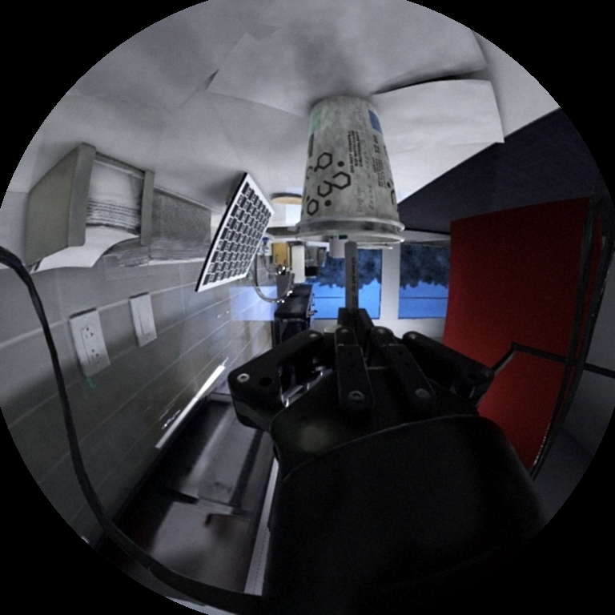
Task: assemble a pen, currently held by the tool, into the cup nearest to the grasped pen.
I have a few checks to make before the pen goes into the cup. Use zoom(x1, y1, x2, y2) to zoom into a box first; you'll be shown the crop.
zoom(230, 170, 420, 360)
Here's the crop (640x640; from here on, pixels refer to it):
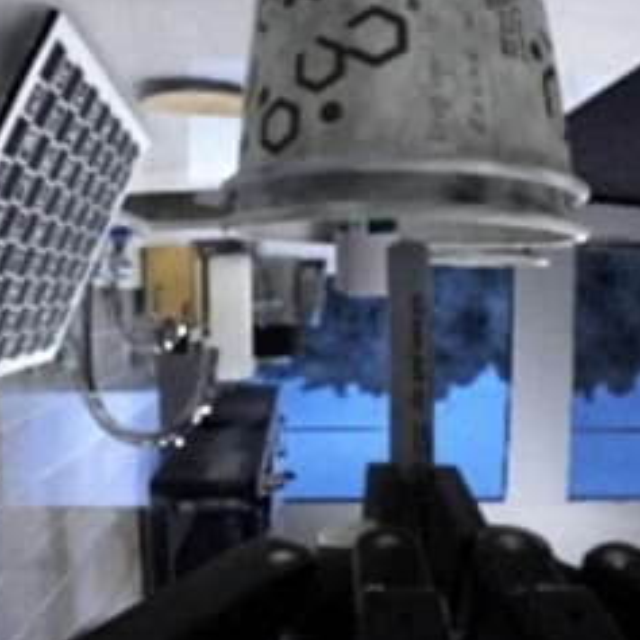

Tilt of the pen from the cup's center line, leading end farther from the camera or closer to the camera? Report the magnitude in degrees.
23 degrees farther

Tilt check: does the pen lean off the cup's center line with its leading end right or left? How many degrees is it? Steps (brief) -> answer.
Leading end at (407, 250)
50 mm back along its center line: (411, 449)
If it were straight, that would be at (405, 449)
The difference has a component of 5.3 px right
At about 4.15 px/mm, that's 5.3 / 4.15 = 1.3 mm
Its tail end leans asin(1.3 / 50) = 1° that way, so its leading end points left
Final answer: 1 degree left
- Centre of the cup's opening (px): (405, 233)
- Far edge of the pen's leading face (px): (407, 260)
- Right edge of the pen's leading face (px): (429, 250)
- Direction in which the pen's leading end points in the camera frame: [0.04, -0.98, 0.18]
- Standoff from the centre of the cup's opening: 4.3 mm
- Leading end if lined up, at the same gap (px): (405, 250)
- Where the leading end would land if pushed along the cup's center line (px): (407, 233)
